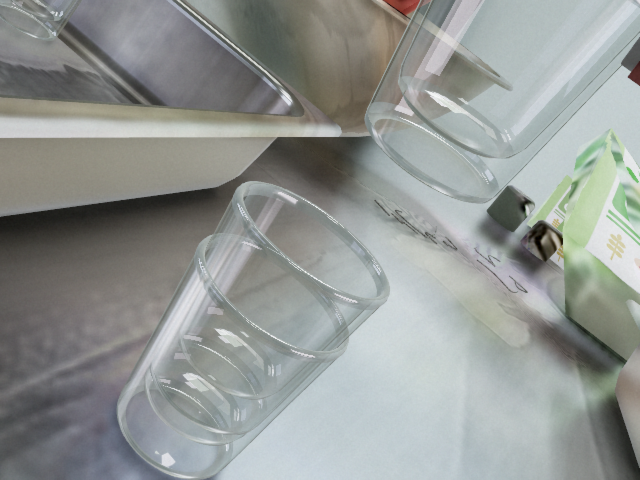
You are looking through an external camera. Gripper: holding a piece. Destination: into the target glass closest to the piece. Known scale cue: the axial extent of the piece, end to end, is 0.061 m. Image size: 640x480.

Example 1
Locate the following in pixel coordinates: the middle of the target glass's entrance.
[316, 238]
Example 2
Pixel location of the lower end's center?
[427, 157]
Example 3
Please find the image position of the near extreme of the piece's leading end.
[413, 180]
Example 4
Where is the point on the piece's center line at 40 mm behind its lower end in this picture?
[520, 23]
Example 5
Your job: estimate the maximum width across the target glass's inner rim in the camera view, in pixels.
171 px
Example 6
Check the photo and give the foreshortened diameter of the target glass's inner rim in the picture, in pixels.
56 px
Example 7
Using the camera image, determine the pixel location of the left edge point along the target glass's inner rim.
[248, 186]
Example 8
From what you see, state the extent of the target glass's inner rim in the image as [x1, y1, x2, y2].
[244, 184, 385, 296]
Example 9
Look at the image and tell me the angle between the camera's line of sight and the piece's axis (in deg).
71°
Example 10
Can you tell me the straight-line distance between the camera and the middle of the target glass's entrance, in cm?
19.8 cm
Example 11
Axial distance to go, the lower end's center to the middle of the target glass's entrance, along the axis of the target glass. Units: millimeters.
36.4 mm
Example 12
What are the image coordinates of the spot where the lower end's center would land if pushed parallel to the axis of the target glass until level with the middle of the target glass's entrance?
[347, 260]
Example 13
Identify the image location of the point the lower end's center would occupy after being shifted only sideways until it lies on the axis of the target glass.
[395, 133]
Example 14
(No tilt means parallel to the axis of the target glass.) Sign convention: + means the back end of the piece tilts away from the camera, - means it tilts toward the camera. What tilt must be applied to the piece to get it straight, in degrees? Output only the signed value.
+10
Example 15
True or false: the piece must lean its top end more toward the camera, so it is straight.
False
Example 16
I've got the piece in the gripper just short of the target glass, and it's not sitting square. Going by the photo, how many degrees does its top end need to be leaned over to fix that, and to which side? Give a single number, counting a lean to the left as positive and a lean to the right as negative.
-3°
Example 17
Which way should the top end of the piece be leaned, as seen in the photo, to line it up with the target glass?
Right
